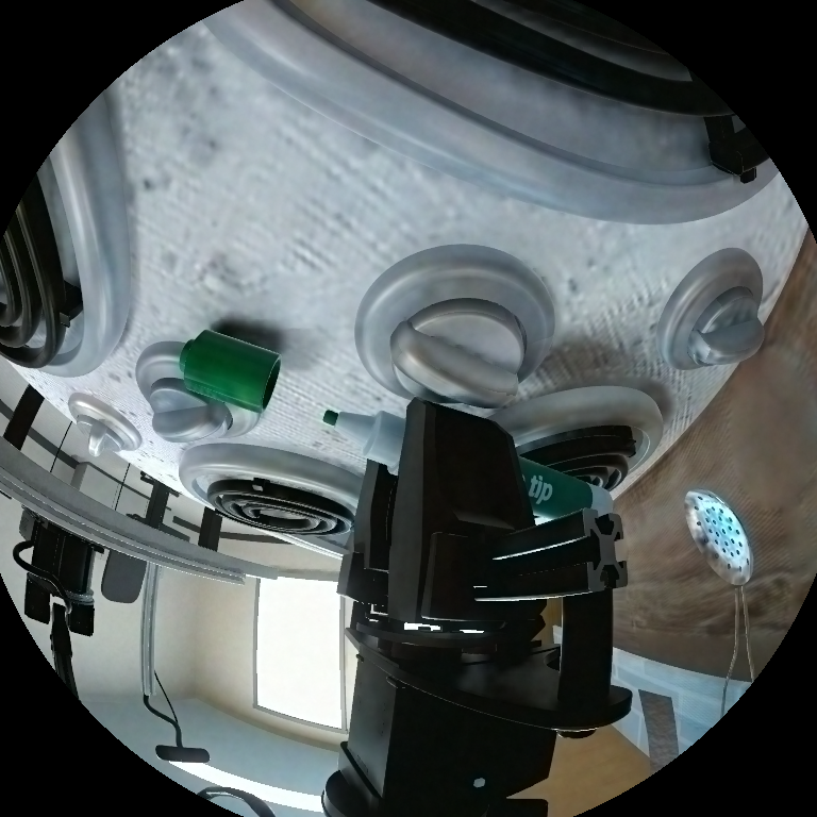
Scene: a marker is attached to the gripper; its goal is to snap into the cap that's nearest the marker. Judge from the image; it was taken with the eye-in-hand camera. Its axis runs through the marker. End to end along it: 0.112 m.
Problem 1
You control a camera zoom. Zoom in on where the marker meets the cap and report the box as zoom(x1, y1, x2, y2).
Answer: zoom(230, 280, 430, 480)
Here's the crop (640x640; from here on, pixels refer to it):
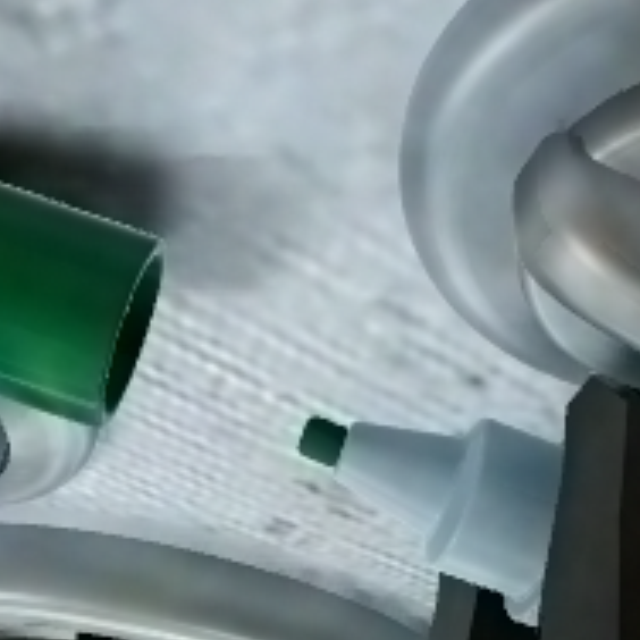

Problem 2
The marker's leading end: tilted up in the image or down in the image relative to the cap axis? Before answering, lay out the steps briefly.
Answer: Leading end at (302, 433)
10 mm back along its center line: (414, 476)
If it were straight, that would be at (416, 469)
The difference has a component of 6.7 px down in the image
At about 11.97 px/mm, that's 6.7 / 11.97 = 0.6 mm
Its rear end leans asin(0.6 / 10) = 3° that way, so its leading end points up in the image
Answer: up

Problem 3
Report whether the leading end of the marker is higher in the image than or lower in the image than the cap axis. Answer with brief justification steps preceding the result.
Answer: Leading end at (302, 433), cap at (133, 334)
Gap along the axis ≈ 16.4 mm
Pushed straight in, it lands at (115, 371)
Its miss has a component of 41.5 px down in the image
Scale that way ≈ 12.1 px/mm
Offset = 41.5 / 12.1 = 3.4 mm
Answer: lower

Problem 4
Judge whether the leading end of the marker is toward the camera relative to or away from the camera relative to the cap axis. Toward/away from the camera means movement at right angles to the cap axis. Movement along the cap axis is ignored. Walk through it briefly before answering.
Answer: Leading end at (302, 433), cap at (133, 334)
Gap along the axis ≈ 16.4 mm
Pushed straight in, it lands at (115, 371)
Its miss has a component of 6.2 px toward the camera
Scale that way ≈ 1.85 px/mm
Offset = 6.2 / 1.85 = 3.4 mm
Answer: toward
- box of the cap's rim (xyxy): [105, 254, 161, 413]
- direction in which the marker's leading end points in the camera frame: [-0.90, -0.36, -0.25]
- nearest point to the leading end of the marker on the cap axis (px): (313, 393)
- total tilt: 4 degrees
